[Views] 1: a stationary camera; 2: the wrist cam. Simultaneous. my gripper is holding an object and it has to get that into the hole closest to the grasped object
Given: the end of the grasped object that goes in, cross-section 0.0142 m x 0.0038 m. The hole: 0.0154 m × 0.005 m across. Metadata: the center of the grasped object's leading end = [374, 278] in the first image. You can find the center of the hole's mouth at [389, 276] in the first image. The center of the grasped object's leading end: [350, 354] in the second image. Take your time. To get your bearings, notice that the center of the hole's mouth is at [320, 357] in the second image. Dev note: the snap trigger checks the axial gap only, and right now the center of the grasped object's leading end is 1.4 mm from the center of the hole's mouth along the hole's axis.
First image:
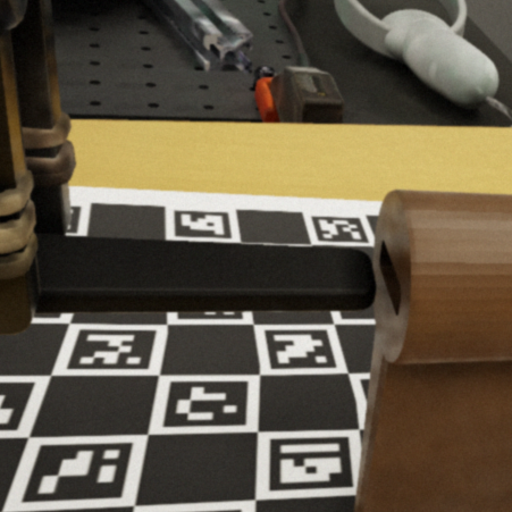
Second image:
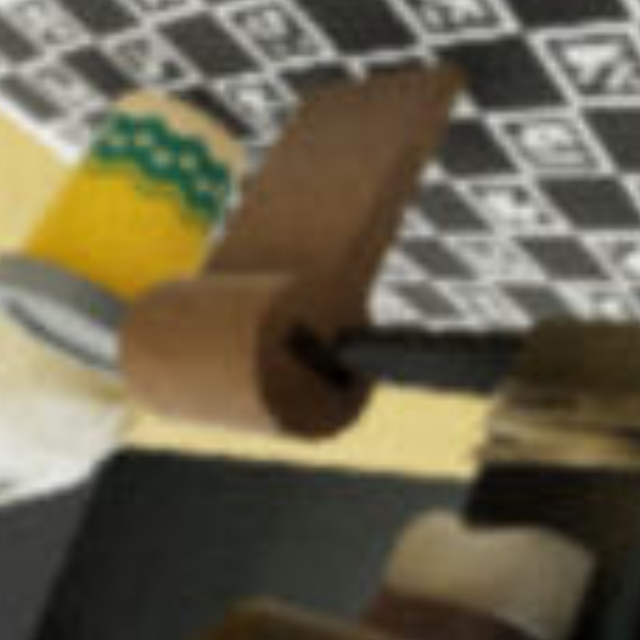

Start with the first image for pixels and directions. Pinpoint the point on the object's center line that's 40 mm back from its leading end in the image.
[85, 272]
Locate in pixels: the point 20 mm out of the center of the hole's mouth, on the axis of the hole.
[250, 276]
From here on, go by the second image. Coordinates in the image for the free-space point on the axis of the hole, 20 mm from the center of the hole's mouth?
[412, 364]
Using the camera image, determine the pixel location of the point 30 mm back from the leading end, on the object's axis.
[496, 368]
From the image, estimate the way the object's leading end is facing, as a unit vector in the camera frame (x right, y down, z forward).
[-0.79, -0.10, 0.61]
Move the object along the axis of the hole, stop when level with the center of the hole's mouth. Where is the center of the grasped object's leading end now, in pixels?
[344, 354]
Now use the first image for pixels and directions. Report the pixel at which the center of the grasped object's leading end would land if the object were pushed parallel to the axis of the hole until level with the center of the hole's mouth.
[382, 278]
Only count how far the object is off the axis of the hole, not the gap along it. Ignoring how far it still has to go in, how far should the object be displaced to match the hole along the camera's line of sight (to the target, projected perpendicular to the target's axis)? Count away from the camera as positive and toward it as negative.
-5 mm
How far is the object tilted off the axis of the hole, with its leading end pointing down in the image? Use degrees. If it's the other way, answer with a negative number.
+1.1
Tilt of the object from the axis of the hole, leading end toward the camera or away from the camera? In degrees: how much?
0.0°
